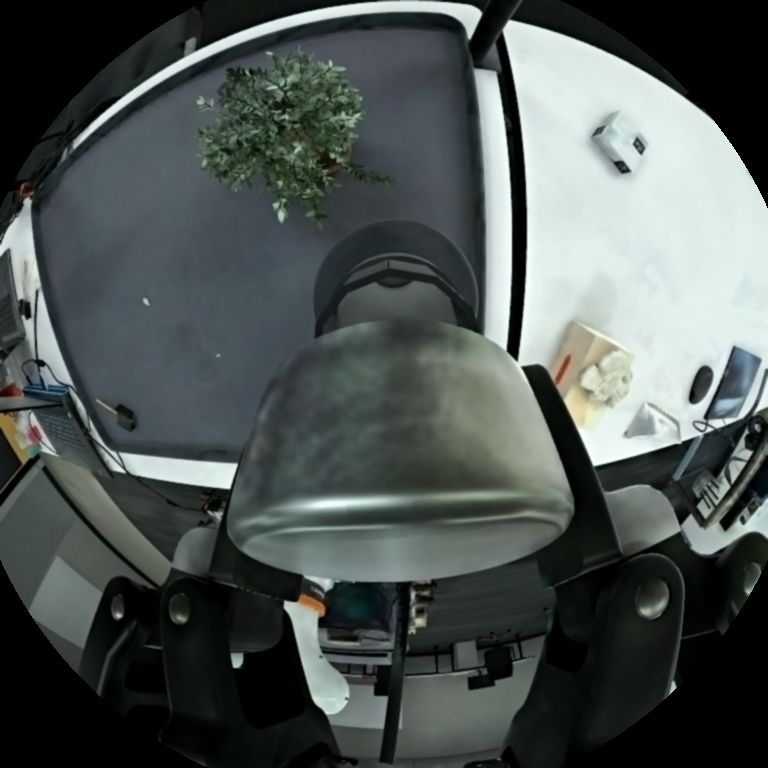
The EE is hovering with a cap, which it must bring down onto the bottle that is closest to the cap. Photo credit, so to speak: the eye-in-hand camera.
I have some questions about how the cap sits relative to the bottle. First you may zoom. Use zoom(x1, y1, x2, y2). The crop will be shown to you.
zoom(110, 180, 580, 650)
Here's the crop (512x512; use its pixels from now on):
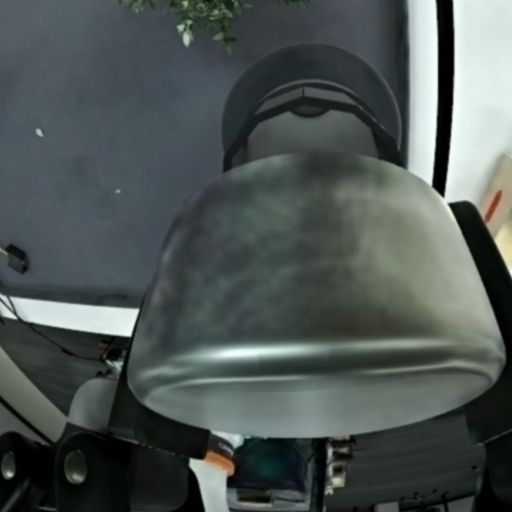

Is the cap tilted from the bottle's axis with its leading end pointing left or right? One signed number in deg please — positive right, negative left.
-1

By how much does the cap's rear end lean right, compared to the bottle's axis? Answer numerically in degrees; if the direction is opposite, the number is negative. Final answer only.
1

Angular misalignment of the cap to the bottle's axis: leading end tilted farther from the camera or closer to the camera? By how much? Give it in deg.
closer, 16°

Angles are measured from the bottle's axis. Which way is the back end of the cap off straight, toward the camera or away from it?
Away from the camera, by 16°.

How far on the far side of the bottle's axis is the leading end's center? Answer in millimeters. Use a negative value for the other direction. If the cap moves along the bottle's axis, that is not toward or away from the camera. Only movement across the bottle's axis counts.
4

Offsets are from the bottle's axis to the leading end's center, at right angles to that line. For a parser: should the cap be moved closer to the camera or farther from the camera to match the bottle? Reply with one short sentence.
It should be moved closer to the camera.
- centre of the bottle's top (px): [313, 192]
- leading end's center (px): [312, 276]
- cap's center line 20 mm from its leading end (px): [318, 394]
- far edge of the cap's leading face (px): [314, 336]
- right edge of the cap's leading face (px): [450, 265]
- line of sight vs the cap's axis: 56°

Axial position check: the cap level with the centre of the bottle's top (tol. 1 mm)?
no
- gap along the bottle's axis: 25 mm
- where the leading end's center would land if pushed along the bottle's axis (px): [310, 208]
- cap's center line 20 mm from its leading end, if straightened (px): [314, 378]
